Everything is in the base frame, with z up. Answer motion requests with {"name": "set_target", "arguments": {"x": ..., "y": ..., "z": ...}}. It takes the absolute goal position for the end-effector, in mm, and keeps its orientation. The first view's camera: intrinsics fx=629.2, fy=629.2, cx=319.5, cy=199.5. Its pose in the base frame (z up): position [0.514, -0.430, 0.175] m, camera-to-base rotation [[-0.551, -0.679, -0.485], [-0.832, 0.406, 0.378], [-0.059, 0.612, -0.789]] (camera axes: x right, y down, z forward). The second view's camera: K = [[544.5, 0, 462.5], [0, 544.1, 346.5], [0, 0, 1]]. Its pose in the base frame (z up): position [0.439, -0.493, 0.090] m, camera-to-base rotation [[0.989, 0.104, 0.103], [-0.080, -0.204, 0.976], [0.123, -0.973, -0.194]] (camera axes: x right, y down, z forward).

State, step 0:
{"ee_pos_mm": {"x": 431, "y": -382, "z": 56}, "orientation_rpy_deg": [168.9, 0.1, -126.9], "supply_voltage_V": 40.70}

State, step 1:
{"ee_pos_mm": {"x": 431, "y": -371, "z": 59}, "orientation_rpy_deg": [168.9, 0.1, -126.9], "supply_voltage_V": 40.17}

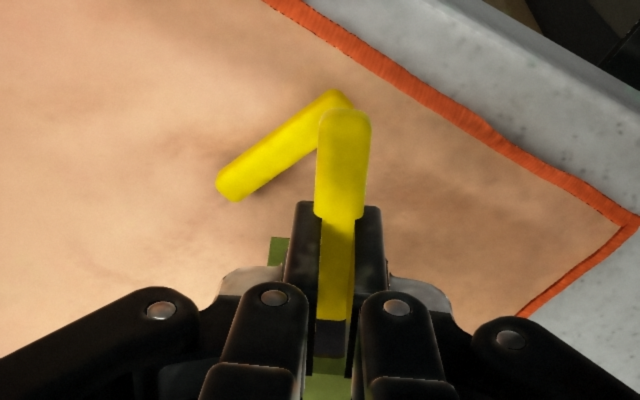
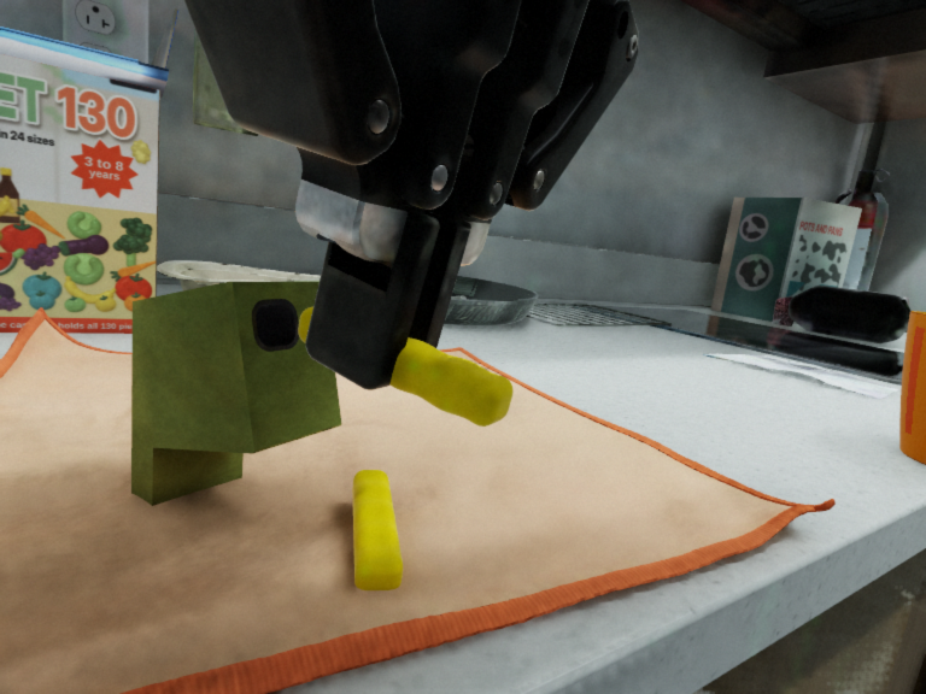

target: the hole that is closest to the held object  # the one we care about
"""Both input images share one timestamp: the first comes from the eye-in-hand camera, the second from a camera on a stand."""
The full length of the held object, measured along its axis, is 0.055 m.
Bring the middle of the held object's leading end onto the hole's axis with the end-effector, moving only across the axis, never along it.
{"name": "set_target", "arguments": {"x": 431, "y": -371, "z": 59}}
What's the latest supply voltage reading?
40.17 V
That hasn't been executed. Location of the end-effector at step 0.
{"x": 431, "y": -382, "z": 56}
